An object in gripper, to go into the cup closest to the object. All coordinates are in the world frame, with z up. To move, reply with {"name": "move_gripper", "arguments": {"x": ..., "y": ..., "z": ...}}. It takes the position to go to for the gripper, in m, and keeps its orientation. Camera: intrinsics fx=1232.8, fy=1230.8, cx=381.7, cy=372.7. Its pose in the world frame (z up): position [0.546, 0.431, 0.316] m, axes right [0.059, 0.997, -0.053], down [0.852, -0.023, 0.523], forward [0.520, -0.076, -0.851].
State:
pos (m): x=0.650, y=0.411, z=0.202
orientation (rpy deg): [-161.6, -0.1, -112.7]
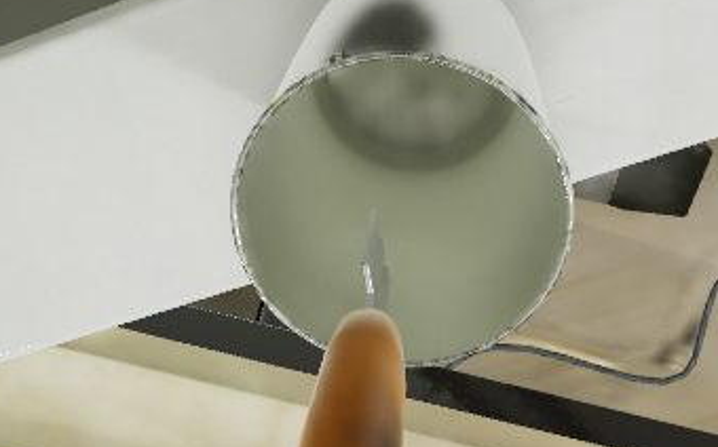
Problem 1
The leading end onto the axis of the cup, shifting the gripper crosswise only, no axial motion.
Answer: {"name": "move_gripper", "arguments": {"x": 0.646, "y": 0.415, "z": 0.202}}
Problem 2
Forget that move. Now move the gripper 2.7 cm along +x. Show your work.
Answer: Now at x=0.650, y=0.411, z=0.202
Move by x=0.027, y=0.000, z=0.000
x: 0.650 + 0.027 = 0.677
y: 0.411 + 0.000 = 0.411
z: 0.202 + 0.000 = 0.202
=> {"name": "move_gripper", "arguments": {"x": 0.677, "y": 0.411, "z": 0.202}}
